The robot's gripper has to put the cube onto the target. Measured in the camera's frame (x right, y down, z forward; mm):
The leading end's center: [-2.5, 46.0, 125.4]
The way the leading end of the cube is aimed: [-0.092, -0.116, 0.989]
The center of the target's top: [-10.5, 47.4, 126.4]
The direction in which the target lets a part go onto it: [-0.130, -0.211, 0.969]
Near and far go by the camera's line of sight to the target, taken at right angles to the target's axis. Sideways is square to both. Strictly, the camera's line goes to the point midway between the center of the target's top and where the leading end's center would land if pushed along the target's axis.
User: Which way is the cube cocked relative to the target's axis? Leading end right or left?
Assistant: right

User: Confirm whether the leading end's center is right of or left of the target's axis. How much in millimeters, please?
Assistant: right, 7.9 mm

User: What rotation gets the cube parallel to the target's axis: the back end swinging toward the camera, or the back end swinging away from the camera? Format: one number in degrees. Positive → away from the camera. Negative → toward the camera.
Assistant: 6

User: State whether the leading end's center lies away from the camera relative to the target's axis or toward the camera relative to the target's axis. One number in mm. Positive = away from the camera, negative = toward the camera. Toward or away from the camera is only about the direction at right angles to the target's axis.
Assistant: -0.6
